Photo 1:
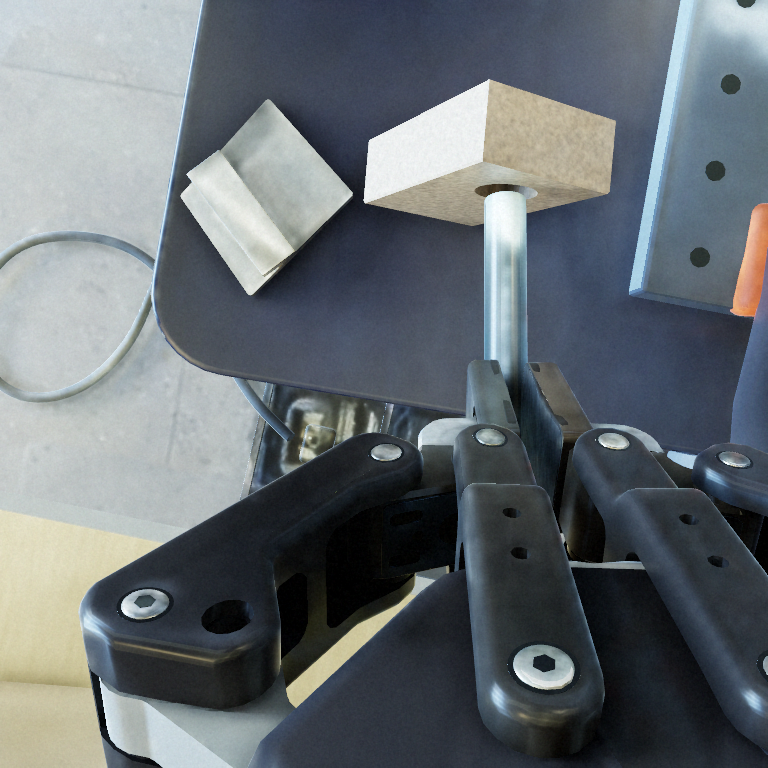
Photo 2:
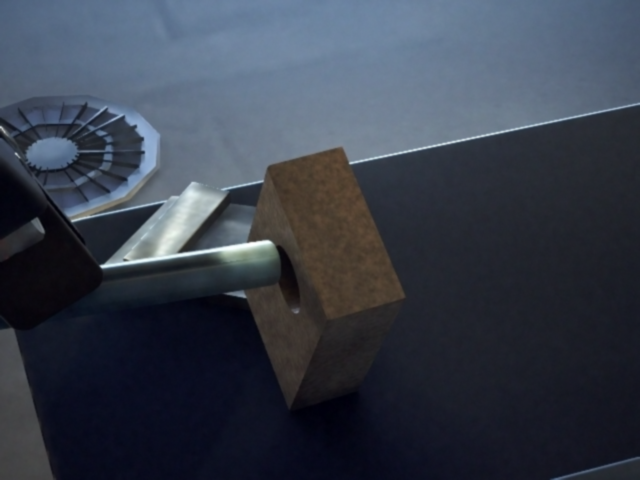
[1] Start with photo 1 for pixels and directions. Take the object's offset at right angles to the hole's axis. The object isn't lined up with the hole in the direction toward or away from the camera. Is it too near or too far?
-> Too near
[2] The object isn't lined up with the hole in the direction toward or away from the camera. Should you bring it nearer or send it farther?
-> Farther
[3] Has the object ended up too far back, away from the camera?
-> No
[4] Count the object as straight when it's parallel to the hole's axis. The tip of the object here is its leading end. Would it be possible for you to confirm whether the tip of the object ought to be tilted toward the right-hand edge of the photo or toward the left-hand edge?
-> It ought to be tilted toward the right-hand edge.
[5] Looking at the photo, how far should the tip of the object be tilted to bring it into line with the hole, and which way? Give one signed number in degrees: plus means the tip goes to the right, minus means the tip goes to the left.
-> 5°
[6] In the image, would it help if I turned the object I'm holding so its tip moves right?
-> Yes
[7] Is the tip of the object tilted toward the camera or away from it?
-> away
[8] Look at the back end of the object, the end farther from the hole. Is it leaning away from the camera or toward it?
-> Toward it
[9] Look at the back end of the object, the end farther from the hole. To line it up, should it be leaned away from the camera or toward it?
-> Away
